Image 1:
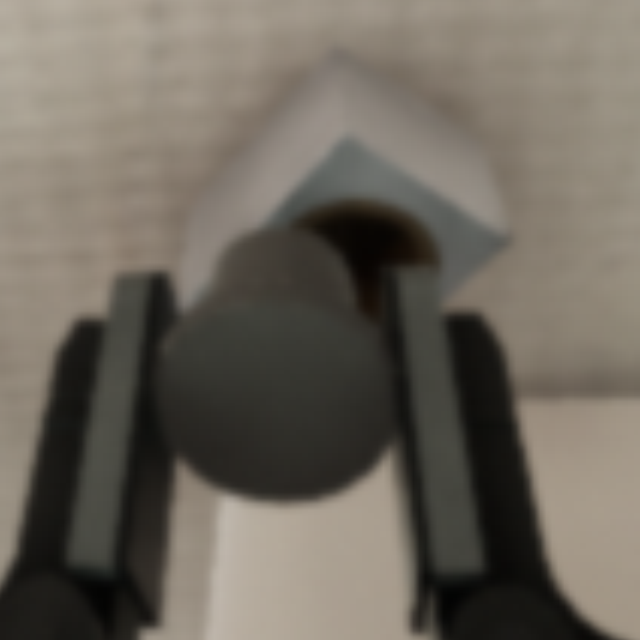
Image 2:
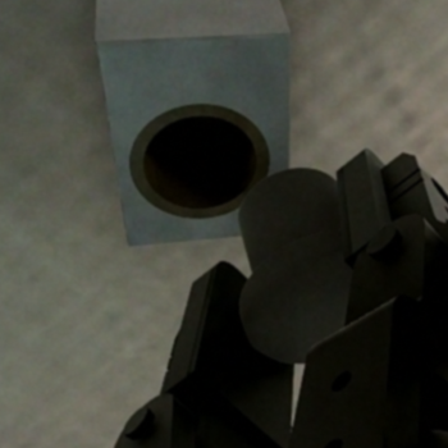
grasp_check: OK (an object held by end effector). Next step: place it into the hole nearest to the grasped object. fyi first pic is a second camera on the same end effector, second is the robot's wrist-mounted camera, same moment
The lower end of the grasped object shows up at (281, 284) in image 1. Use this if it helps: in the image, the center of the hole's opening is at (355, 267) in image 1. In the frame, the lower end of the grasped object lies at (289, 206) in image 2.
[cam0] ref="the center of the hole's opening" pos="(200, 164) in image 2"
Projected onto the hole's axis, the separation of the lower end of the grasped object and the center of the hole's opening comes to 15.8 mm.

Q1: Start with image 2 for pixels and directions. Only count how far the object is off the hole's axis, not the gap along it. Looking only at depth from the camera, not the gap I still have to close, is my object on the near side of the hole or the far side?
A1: It's on the far side.
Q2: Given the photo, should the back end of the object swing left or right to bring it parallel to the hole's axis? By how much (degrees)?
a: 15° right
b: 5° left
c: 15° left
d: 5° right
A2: b
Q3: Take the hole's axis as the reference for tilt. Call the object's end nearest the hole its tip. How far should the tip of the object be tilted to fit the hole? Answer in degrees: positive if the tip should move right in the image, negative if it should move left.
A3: +5°
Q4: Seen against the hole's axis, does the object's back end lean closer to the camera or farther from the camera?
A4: Farther
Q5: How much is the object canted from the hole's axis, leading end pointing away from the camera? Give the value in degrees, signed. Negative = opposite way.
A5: -7
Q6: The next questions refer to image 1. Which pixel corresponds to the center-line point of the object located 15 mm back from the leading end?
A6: (277, 346)
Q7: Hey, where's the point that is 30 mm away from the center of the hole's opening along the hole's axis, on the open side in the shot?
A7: (369, 409)
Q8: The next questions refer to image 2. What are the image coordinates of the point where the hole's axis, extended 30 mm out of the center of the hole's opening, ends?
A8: (213, 260)
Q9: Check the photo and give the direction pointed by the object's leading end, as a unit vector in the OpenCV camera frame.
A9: [-0.31, -0.71, 0.63]
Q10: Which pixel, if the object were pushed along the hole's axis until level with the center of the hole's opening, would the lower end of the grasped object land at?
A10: (278, 160)
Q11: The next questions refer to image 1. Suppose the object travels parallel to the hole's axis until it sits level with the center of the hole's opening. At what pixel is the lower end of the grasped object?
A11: (281, 219)
